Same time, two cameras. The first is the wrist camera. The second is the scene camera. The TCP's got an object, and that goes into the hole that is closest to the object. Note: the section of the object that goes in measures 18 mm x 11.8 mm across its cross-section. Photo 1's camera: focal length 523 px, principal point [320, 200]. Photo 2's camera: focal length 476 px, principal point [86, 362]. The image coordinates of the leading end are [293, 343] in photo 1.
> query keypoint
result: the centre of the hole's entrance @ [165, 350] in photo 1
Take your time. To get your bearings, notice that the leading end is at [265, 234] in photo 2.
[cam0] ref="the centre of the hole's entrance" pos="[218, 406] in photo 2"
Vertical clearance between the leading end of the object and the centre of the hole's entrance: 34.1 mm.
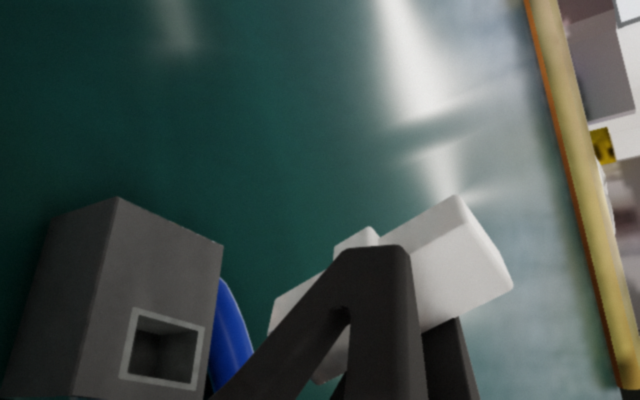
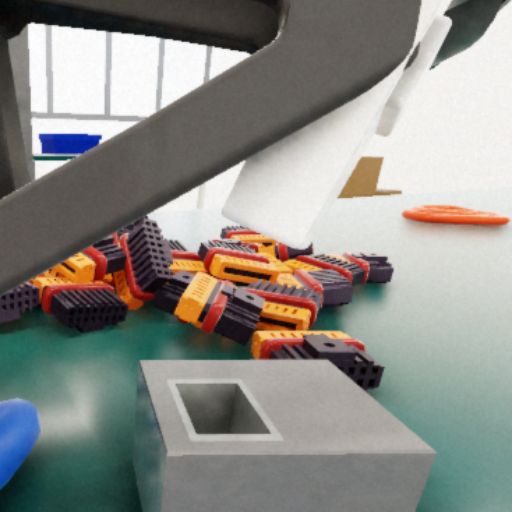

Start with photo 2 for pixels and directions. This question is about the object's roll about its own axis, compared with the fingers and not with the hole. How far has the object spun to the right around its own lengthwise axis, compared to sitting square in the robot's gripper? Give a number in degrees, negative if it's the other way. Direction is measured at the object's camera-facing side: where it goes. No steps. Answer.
-16.2
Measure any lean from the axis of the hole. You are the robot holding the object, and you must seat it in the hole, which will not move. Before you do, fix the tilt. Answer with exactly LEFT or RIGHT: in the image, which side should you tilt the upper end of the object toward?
LEFT
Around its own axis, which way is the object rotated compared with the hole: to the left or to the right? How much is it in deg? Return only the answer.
left, 30.8°
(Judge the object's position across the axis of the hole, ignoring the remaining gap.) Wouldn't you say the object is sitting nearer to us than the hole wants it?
Yes
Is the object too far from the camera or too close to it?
Too close to the camera, by 6.4 mm.
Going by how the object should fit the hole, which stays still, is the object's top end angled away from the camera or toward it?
The top end is angled 7.2 degrees away from the camera.
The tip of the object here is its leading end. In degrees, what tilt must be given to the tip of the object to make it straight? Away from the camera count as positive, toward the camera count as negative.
+7.2°
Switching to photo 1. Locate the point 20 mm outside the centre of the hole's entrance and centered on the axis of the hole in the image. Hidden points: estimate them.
[225, 345]
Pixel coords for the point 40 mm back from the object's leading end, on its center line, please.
[450, 258]
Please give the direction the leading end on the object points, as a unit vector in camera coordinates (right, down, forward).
[-0.80, 0.51, 0.32]
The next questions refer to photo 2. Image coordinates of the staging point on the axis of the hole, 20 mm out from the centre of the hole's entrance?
[232, 308]
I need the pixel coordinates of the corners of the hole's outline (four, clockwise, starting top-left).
[175, 383], [237, 383], [271, 434], [196, 434]
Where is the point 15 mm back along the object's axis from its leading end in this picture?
[320, 132]
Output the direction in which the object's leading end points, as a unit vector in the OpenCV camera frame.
[-0.36, 0.85, 0.39]
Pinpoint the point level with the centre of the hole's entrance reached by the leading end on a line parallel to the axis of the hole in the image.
[234, 426]
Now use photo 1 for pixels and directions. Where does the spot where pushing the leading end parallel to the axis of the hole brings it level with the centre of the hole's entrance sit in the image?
[187, 351]
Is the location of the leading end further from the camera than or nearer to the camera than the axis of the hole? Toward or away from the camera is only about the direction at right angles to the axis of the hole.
further
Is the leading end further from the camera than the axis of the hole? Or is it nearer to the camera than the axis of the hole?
further
